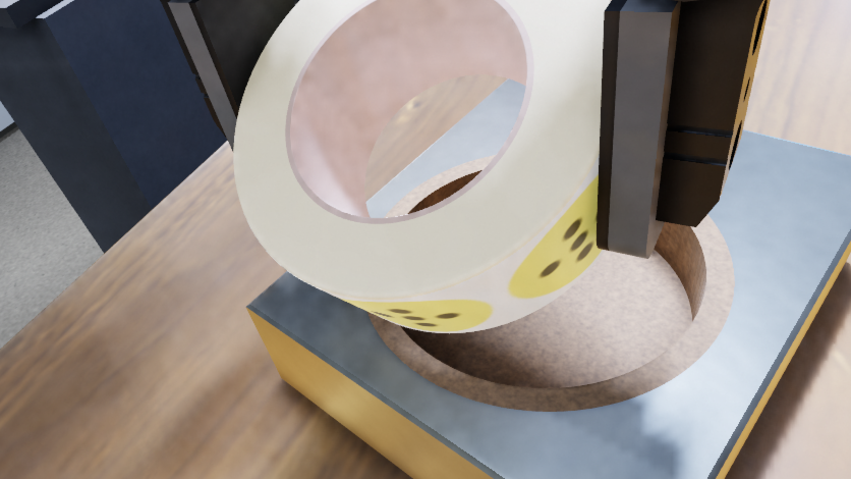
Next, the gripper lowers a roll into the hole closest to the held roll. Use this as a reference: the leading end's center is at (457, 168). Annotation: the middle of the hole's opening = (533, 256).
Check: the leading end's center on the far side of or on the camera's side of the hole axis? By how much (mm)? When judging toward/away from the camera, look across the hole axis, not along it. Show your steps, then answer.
Leading end at (457, 168), hole at (533, 256)
Gap along the axis ≈ 30.0 mm
Pushed straight in, it lands at (468, 275)
Its miss has a component of 15.2 px towards the camera
Scale that way ≈ 3.28 px/mm
Offset = 15.2 / 3.28 = 4.6 mm
Answer: Camera's side, 4.6 mm
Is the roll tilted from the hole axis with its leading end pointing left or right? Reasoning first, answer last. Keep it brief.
Leading end at (457, 168)
20 mm back along its center line: (416, 119)
If it were straight, that would be at (446, 73)
The difference has a component of 30.4 px left
At about 6.11 px/mm, that's 30.4 / 6.11 = 5.0 mm
Its top leans asin(5.0 / 20) = 14° that way, so its leading end points right
Answer: Right
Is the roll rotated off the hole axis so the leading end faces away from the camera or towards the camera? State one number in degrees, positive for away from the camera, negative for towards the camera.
26
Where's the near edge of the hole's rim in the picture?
(547, 388)
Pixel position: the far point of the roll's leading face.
(434, 34)
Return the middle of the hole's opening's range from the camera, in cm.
14.5 cm
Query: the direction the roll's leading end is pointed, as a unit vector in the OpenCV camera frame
[0.47, 0.28, 0.84]
